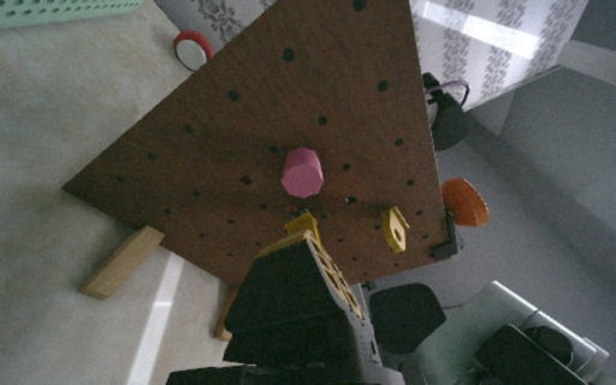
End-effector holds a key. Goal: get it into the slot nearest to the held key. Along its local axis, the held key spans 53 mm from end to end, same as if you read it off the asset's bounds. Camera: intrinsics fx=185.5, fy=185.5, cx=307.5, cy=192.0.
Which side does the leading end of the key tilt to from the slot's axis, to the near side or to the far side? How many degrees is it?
far side, 3°
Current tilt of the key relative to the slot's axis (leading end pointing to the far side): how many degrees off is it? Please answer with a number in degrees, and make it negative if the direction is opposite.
3
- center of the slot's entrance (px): x=294, y=211
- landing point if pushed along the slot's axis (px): x=298, y=209
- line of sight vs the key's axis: 42°
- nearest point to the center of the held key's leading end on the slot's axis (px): x=294, y=213
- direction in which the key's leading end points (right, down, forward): [-0.14, -0.58, 0.80]
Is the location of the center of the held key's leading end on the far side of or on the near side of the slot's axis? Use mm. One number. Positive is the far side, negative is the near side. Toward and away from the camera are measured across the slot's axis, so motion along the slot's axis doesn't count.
-3.1
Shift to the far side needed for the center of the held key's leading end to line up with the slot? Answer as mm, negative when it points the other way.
3.1
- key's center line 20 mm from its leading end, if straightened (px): x=298, y=228
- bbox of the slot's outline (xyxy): [284, 203, 303, 219]
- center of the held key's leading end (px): x=298, y=211
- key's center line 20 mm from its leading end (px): x=301, y=227
